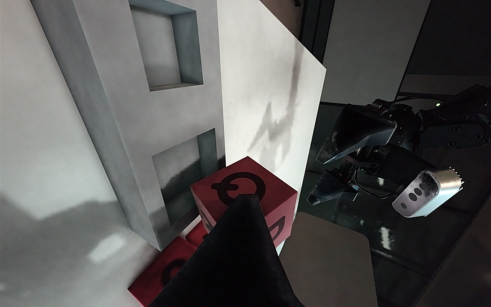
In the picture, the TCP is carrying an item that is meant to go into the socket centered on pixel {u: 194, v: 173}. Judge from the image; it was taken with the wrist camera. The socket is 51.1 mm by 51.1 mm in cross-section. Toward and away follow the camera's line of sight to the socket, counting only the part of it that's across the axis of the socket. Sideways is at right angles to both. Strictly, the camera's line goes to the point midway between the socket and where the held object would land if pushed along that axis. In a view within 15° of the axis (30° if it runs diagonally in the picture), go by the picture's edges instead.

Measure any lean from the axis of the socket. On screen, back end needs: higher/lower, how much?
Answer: Higher, 19.2°
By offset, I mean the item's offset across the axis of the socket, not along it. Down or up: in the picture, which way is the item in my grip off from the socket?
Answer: down
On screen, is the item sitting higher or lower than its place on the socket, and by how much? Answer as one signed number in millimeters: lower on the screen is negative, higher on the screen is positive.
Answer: -4 mm
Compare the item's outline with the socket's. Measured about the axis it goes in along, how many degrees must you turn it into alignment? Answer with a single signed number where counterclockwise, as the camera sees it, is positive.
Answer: -8.7 degrees
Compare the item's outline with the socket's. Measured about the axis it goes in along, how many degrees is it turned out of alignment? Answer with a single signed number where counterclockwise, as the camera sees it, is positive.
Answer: +8.7 degrees
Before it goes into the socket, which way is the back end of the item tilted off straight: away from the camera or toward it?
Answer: The back end is tilted 13.0° toward the camera.
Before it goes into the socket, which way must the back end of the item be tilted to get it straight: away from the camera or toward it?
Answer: The back end must be tilted 13.0° away from the camera.
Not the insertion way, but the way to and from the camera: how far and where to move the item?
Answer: 31 mm closer to the camera
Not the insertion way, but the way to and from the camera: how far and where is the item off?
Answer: 31 mm too far from the camera
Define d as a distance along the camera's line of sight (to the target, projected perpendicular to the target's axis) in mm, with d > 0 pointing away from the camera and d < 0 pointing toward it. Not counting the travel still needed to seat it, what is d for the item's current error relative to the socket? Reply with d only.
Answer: 31
